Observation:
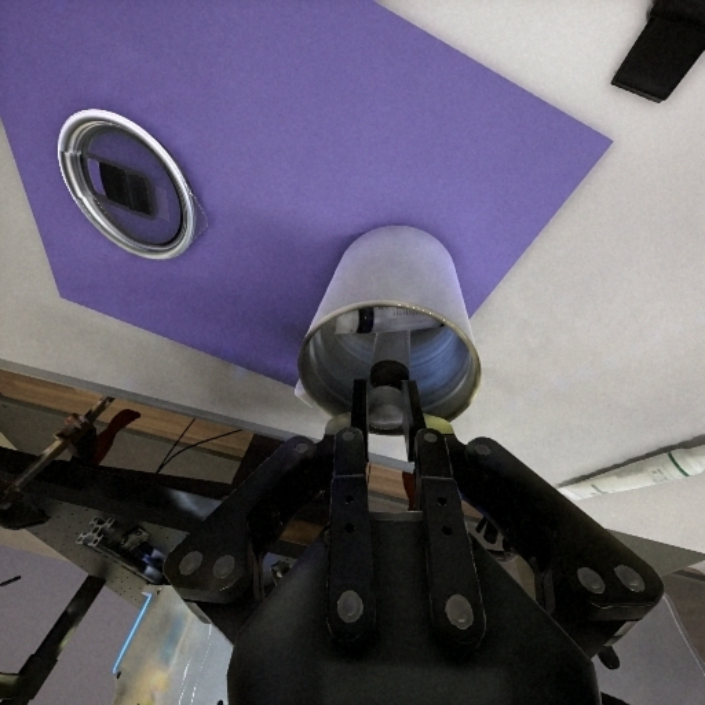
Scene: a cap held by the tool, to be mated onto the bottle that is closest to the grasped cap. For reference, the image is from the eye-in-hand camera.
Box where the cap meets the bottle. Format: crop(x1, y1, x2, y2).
crop(330, 330, 470, 470)
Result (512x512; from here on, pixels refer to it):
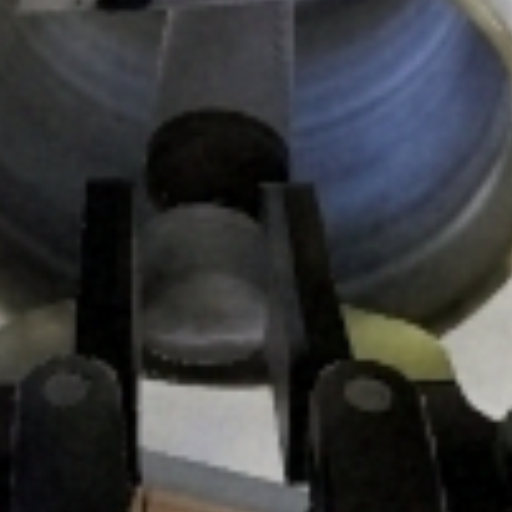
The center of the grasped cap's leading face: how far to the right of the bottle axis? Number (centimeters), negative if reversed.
-0.15
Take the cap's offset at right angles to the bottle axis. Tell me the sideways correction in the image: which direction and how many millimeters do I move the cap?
Right, 1.5 mm
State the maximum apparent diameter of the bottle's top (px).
104 px
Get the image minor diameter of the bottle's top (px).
72 px
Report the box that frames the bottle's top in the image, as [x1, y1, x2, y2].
[160, 189, 263, 261]
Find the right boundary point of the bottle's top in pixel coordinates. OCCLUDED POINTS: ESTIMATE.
(264, 231)
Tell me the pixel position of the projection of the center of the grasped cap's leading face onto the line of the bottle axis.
(210, 249)
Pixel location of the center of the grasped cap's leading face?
(200, 251)
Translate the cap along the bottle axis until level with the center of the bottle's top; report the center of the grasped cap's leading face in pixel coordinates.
(202, 228)
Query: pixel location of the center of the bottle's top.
(212, 226)
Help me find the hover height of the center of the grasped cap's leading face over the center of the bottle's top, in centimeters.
0.48 cm
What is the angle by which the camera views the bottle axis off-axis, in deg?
46°
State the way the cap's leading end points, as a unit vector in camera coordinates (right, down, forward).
[0.04, -0.64, 0.77]
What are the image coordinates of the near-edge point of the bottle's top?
(215, 189)
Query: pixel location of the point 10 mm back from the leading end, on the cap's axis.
(203, 303)
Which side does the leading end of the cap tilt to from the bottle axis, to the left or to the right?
left
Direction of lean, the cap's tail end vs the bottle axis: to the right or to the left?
right
